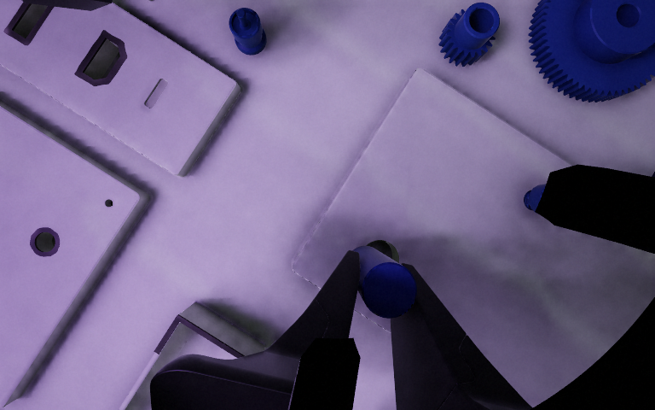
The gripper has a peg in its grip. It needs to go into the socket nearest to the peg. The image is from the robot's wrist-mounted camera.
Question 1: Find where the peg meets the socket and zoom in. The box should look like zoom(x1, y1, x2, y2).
zoom(280, 190, 410, 320)
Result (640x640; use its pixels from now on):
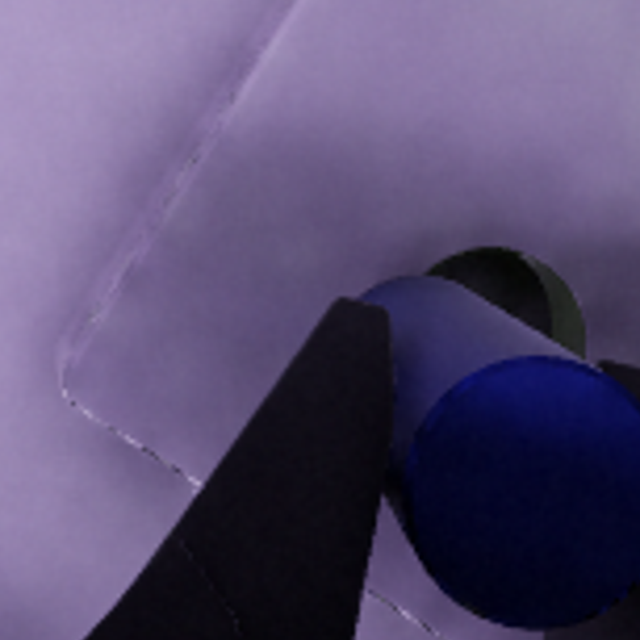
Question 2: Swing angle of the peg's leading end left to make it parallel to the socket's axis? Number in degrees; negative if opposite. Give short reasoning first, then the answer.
Leading end at (417, 366)
30 mm back along its center line: (480, 431)
If it were straight, that would be at (476, 431)
The difference has a component of 4.2 px right
At about 14.3 px/mm, that's 4.2 / 14.3 = 0.3 mm
Its tail end leans asin(0.3 / 30) = 1° that way, so its leading end points left
Answer: -1
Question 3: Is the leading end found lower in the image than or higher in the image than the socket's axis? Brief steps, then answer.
Leading end at (417, 366), socket at (491, 343)
Gap along the axis ≈ 1.6 mm
Pushed straight in, it lands at (414, 363)
Its miss has a component of 19.6 px down in the image
Scale that way ≈ 11.36 px/mm
Offset = 19.6 / 11.36 = 1.7 mm
Answer: lower
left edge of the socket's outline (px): (395, 343)
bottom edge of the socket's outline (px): (491, 439)
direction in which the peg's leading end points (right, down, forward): [-0.04, 0.02, 1.00]
